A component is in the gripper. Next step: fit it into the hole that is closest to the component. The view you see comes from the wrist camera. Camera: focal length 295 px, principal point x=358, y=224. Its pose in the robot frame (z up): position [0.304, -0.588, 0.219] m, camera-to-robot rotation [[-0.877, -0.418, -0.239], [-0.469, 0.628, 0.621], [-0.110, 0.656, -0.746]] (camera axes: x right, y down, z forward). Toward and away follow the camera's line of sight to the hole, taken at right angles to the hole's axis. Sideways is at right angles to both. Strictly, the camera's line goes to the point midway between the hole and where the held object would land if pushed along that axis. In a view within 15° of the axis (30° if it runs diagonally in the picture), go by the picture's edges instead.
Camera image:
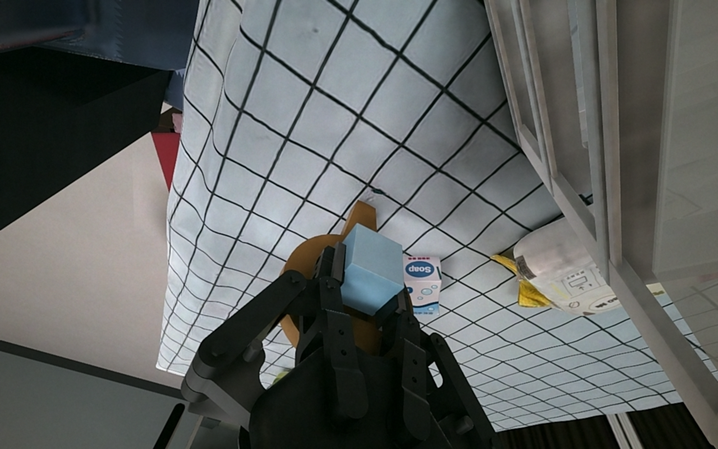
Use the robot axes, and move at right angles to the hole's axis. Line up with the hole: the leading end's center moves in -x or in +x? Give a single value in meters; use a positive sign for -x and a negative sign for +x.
0.0039
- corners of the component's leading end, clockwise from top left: x=332, y=254, x=374, y=274, x=372, y=316, x=323, y=296

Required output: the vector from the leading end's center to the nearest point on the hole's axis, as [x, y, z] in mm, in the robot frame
[-3.9, 0.0, 1.9]
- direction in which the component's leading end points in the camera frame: [-0.50, 0.65, 0.58]
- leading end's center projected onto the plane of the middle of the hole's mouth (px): x=349, y=286

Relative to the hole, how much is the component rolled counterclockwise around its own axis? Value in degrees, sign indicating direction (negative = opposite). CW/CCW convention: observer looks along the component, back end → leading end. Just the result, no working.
0

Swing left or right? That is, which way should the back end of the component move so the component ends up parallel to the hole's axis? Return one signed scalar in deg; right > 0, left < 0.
0

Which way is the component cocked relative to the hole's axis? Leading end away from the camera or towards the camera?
towards

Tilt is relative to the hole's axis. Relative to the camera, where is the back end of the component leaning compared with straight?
Away from the camera
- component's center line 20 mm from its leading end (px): x=366, y=267
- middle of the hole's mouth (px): x=354, y=291

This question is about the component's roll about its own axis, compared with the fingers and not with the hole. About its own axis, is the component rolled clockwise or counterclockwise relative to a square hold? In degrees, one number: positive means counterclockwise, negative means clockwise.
1

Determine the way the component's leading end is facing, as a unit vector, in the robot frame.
[0.03, 1.00, 0.05]

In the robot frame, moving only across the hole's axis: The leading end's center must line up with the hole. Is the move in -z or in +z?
+z
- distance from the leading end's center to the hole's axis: 0.0043 m
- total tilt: 3°
